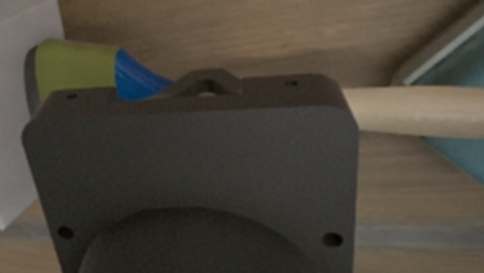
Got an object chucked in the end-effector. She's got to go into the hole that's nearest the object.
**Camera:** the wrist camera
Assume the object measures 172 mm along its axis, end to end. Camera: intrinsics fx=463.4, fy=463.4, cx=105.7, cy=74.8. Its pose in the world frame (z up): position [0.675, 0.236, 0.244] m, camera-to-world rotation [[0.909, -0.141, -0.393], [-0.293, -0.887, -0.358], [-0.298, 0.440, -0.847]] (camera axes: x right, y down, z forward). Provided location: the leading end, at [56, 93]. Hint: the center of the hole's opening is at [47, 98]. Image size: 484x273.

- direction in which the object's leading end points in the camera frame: [-0.89, 0.00, 0.46]
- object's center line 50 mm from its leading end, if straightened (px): [147, 104]

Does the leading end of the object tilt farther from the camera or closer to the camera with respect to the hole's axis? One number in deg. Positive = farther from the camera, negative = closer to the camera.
-5

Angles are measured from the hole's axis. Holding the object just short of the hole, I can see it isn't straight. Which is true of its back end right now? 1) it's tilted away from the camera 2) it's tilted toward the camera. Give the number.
1
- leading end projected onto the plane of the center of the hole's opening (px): [51, 92]
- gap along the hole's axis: 3 mm

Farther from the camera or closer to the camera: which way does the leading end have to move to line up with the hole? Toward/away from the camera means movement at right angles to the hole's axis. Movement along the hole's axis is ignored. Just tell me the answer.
closer

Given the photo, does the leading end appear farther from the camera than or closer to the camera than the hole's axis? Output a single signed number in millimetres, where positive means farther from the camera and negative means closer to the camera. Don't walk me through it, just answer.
2

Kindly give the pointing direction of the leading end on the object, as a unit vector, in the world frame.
[-0.99, 0.10, -0.12]

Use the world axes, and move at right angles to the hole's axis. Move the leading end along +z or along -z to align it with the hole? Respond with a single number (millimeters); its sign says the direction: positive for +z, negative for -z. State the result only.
4
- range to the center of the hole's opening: 22.5 cm

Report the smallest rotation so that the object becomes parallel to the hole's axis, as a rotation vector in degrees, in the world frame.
[-1, -7, -1]
